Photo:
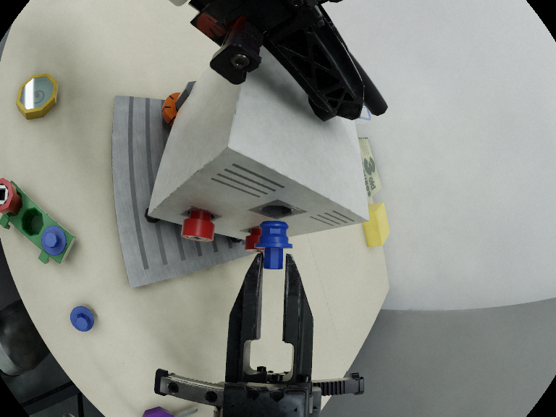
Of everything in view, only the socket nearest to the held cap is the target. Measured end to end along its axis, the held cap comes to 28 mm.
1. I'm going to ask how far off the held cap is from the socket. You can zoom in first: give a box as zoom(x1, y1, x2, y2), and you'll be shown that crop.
zoom(210, 180, 320, 290)
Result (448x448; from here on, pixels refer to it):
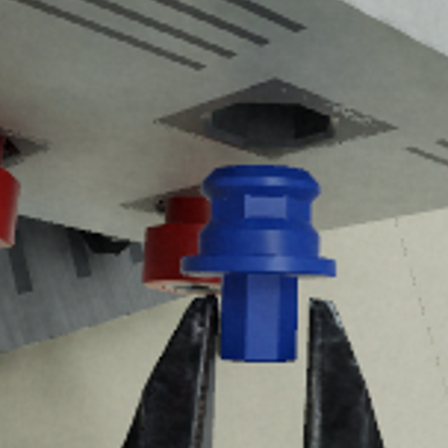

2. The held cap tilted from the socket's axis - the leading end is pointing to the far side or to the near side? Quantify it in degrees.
near side, 7.4 deg

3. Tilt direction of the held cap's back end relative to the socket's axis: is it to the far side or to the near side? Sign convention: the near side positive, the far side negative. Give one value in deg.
-7.4

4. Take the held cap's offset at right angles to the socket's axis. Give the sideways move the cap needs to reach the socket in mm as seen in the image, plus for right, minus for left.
+1.0 mm

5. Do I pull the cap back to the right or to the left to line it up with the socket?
right

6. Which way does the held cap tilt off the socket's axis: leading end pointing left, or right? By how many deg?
left, 1.2 deg

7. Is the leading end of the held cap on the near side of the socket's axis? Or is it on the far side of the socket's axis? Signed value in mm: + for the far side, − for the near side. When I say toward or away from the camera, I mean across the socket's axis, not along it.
-2.0

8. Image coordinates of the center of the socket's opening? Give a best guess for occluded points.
(269, 124)

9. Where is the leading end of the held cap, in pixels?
(260, 172)

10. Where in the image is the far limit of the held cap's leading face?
(260, 180)

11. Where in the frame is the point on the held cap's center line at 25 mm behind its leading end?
(257, 340)

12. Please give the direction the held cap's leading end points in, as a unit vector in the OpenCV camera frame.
[0.02, -0.98, 0.21]

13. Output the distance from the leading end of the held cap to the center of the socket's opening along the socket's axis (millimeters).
8.3 mm

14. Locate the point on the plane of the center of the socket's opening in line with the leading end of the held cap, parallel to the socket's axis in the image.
(262, 119)
